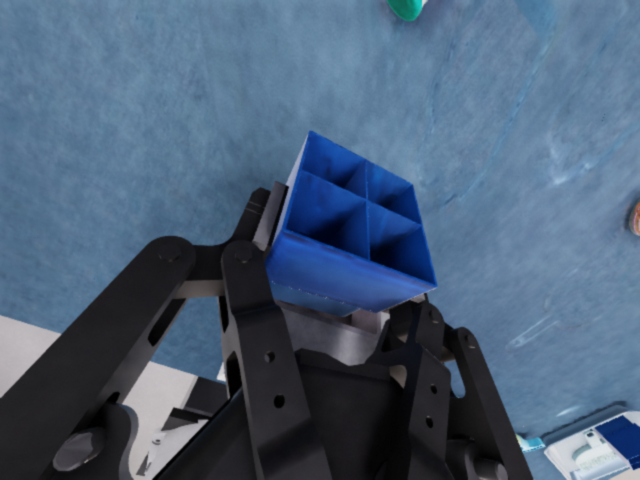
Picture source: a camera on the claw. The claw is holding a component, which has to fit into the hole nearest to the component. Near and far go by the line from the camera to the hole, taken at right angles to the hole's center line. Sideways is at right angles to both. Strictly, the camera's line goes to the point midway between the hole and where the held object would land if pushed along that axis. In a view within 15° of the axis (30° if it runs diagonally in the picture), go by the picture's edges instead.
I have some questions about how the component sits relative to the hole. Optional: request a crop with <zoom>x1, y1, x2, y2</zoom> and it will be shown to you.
<zoom>130, 150, 430, 450</zoom>
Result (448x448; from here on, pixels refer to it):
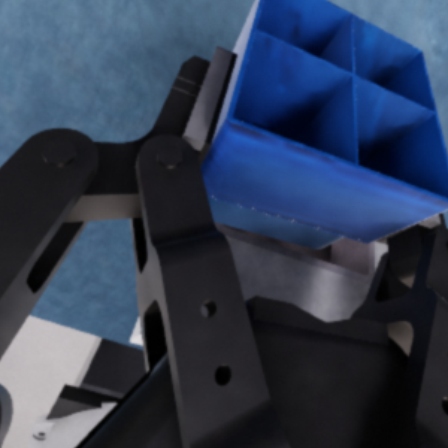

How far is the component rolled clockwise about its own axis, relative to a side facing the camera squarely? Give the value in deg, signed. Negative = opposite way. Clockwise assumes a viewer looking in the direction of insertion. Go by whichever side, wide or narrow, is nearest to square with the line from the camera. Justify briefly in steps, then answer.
Across its leading end, its midline runs from [203, 142] to [332, 186]
Square to the camera, that would run from [219, 119] to [324, 214]
So it's rolled about 28° counterclockwise
Answer: -28

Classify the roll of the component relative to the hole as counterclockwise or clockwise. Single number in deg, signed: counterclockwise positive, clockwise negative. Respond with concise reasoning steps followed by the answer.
Across its leading end, its midline runs from [203, 142] to [332, 186]
Matched to the hole, that would run from [205, 138] to [332, 191]
So it's rolled about 4° counterclockwise
Answer: 4

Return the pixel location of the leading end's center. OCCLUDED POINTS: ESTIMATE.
[271, 166]

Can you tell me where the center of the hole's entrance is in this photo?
[309, 182]

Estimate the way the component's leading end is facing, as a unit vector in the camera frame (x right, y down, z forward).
[-0.43, 0.52, 0.74]

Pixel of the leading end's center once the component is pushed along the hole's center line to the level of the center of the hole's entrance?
[268, 169]

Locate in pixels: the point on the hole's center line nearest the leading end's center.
[313, 179]

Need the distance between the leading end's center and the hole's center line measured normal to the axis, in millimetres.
20.0
